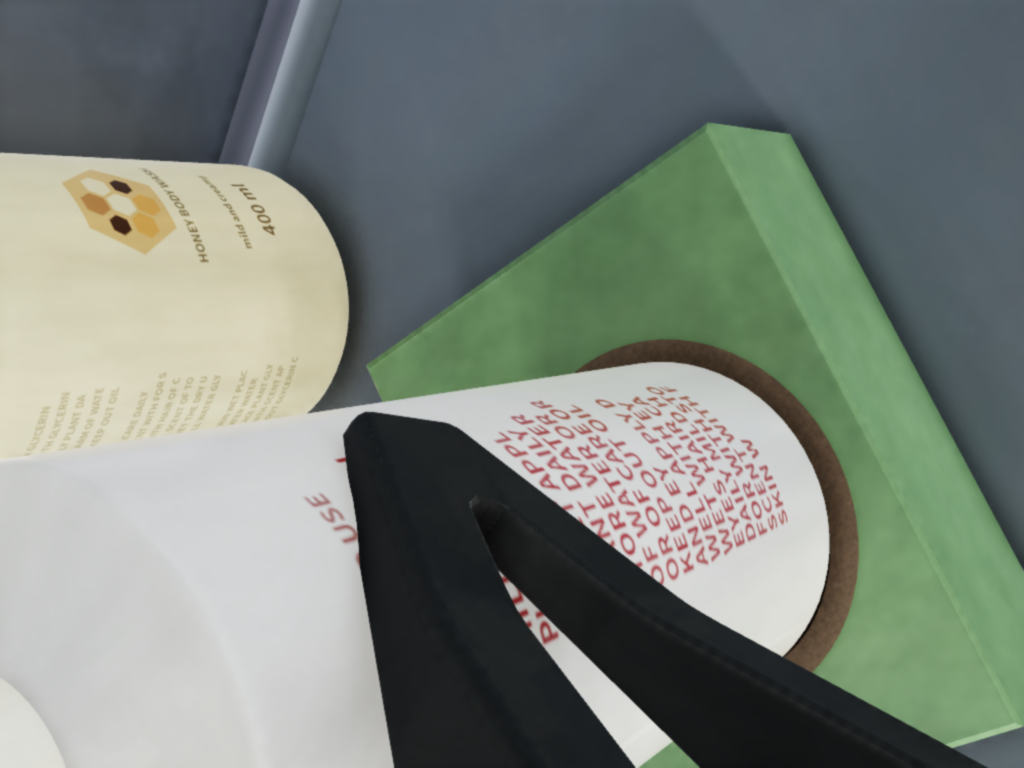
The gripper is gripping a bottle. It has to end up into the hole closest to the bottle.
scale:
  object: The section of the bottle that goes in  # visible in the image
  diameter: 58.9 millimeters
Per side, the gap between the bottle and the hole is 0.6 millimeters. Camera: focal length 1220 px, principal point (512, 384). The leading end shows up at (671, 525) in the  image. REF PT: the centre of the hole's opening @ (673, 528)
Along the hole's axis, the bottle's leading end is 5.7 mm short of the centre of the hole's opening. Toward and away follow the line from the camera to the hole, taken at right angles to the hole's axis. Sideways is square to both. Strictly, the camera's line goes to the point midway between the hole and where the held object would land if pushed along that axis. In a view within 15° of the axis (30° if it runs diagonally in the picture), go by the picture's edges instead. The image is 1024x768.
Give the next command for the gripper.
Tilt the bottle's tail end 3° away from the camera, pivoting on its leading end. Move the bottle 0.1 cm down in the image and 0.3 cm away from the camera. Then push it straight in.

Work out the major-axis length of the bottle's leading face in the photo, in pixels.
331 px

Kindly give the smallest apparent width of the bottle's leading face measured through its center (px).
290 px

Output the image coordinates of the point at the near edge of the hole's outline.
(812, 468)

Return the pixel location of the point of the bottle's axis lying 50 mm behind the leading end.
(522, 587)

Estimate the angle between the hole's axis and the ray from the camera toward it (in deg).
31°

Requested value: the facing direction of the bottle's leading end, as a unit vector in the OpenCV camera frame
[0.54, -0.08, 0.84]

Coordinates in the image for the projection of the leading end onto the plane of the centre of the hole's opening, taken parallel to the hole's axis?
(686, 518)

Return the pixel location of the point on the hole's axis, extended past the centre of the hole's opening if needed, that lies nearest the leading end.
(658, 534)

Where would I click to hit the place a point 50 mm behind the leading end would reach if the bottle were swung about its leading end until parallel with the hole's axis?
(509, 594)
